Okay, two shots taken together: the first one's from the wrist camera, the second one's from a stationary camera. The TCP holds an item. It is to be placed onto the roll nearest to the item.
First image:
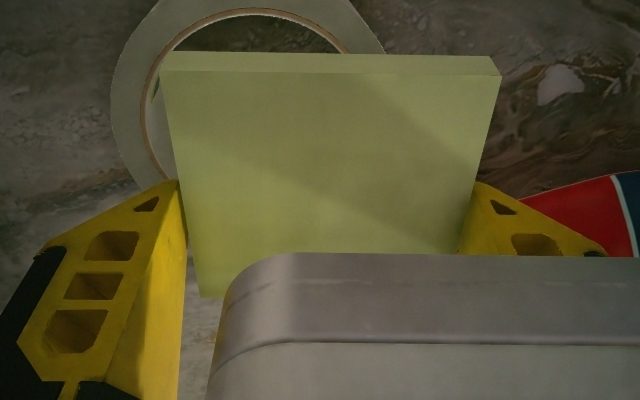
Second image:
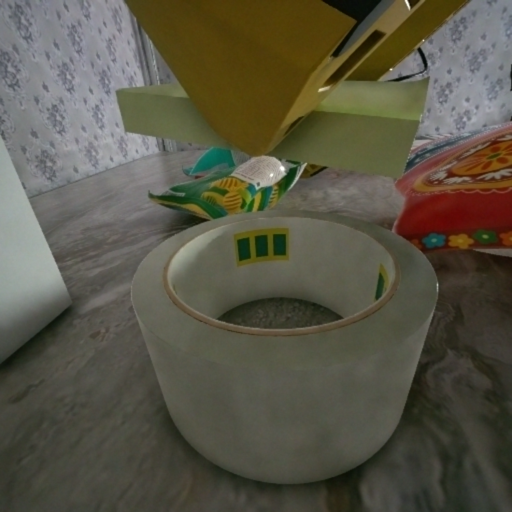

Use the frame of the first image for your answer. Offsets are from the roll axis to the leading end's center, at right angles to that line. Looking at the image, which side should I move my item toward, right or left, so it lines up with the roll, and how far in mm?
Left, 19 mm

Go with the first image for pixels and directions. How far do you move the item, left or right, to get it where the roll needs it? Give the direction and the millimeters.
19 mm left

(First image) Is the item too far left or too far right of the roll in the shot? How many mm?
Right, 19 mm

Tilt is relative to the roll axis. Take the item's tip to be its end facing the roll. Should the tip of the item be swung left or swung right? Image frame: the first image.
It should be swung left.

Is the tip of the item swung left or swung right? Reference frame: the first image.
It's swung right.

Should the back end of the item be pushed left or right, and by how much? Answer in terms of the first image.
Right, 6°

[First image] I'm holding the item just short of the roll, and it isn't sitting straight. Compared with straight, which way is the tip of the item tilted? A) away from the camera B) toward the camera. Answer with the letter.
B

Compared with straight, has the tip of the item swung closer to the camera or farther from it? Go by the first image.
closer
